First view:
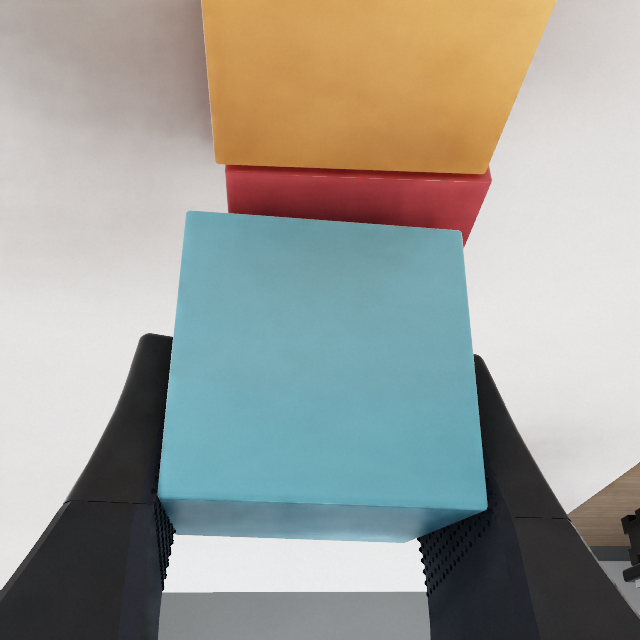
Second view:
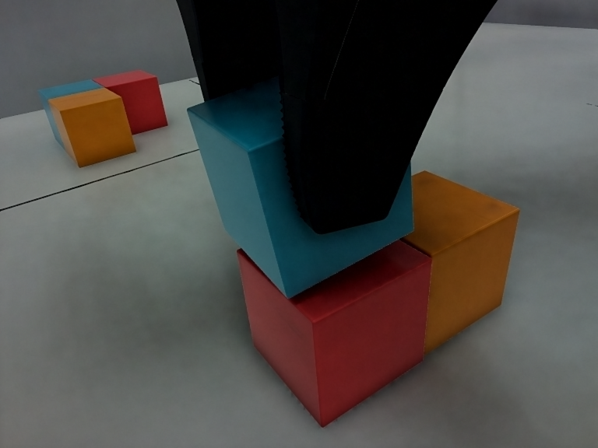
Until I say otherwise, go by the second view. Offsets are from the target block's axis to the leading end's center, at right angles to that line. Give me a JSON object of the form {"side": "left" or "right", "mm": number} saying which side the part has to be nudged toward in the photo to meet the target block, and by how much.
{"side": "right", "mm": 4.3}
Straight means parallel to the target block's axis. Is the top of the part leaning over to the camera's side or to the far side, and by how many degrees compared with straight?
To the camera's side, 3.3 degrees.
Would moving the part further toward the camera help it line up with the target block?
Yes
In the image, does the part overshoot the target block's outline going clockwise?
Yes.
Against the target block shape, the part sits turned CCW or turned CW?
CW
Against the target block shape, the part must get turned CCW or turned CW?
CCW
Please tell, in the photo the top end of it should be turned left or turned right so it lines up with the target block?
right
